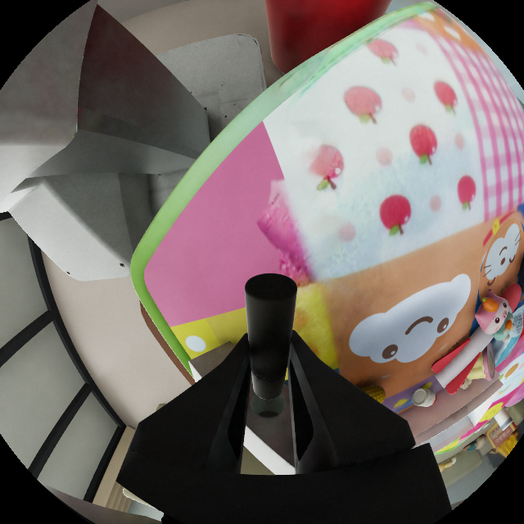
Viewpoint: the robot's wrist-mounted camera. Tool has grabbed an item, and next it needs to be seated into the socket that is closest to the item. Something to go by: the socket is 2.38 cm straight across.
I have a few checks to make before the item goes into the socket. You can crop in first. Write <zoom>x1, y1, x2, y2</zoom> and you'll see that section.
<zoom>180, 270, 360, 450</zoom>
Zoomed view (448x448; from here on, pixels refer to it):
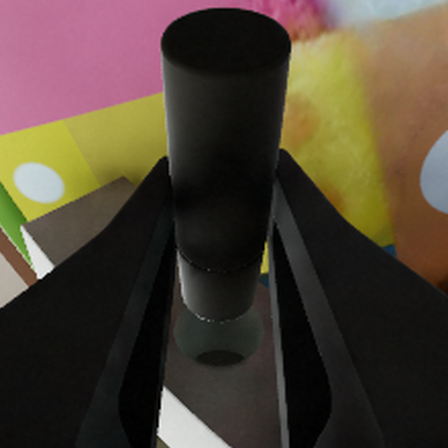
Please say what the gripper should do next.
Tilt the item's back end 5.6 degrees further from the camera, pivoting on its leading end. Then slide it straight in.
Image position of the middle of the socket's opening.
[218, 329]
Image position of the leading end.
[219, 292]
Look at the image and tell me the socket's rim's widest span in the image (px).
90
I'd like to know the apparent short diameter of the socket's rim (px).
70
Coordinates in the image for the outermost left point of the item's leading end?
[182, 292]
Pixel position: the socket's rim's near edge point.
[219, 366]
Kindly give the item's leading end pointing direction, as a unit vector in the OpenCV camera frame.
[0.00, 0.90, 0.43]
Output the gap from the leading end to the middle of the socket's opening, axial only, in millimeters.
17.2
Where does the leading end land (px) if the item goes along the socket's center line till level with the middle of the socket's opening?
[219, 329]
